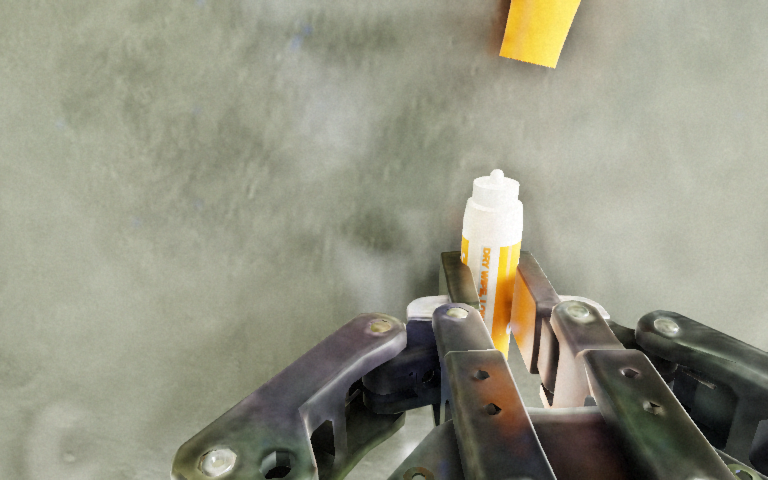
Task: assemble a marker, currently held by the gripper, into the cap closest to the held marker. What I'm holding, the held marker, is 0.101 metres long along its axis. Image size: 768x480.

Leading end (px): (497, 169)
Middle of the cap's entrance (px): (526, 61)
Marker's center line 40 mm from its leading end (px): (486, 293)
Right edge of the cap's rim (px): (552, 67)
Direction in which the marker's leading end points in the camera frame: [0.00, -0.91, -0.41]
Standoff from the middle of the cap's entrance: 29.1 mm
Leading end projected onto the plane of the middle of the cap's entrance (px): (529, 62)
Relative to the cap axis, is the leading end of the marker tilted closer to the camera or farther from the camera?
Closer
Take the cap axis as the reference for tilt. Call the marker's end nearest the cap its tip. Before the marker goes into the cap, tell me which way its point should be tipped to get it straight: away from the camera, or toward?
Away
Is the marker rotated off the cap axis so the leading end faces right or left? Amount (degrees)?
Left, 10.7 degrees
